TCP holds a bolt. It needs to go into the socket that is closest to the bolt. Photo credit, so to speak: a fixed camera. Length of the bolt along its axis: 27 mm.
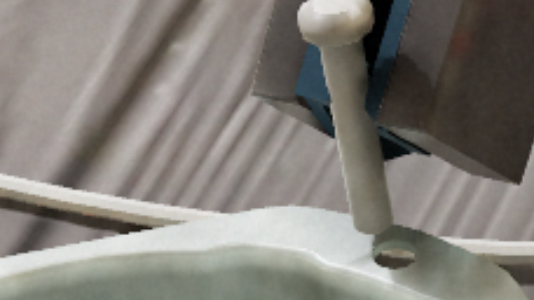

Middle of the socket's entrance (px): [395, 254]
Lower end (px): [374, 226]
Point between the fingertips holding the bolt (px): [389, 131]
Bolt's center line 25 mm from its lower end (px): [337, 23]
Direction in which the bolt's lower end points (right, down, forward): [0.17, 0.78, 0.61]
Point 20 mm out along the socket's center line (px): [385, 94]
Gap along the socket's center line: 1.7 mm
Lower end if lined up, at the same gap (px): [394, 241]
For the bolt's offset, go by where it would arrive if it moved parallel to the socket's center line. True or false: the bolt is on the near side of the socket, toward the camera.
False
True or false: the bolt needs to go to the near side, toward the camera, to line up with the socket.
True
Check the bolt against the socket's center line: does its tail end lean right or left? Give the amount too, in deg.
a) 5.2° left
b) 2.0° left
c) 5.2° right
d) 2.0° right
a
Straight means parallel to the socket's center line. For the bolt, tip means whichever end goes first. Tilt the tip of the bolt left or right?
Left
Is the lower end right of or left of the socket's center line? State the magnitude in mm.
Left, 2.0 mm
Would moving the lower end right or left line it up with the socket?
Right
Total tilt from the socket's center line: 5.3°
